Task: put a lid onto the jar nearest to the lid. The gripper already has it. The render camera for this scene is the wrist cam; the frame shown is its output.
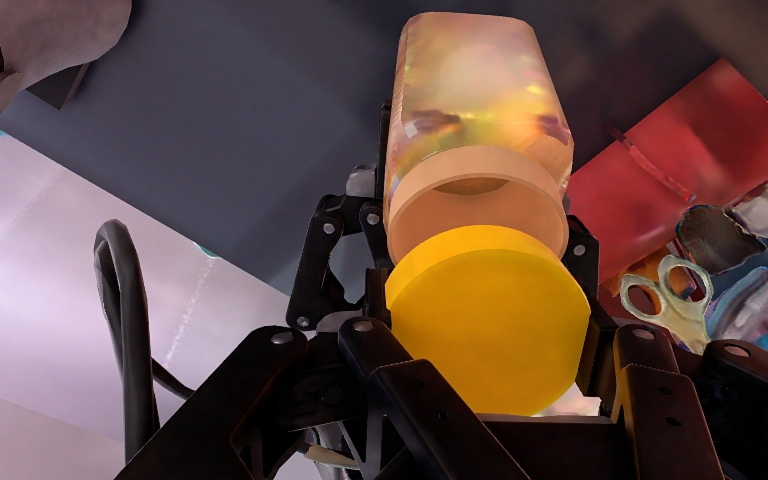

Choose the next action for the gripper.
Swing the lid's rear end 8.0° left and 20.0° to the far side, pivoting on its leading end. Shift the lid 1.8 mm right and 14.7 mm to the near side. Then push it straight on.
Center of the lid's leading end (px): (475, 316)
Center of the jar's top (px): (475, 245)
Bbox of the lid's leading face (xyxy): [377, 224, 573, 394]
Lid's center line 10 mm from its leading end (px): (482, 334)
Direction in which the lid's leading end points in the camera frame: [-0.01, -0.39, 0.92]
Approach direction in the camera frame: [0.07, -0.69, 0.72]
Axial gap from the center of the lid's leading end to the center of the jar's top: 15.4 mm
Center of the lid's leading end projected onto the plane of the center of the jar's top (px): (472, 278)
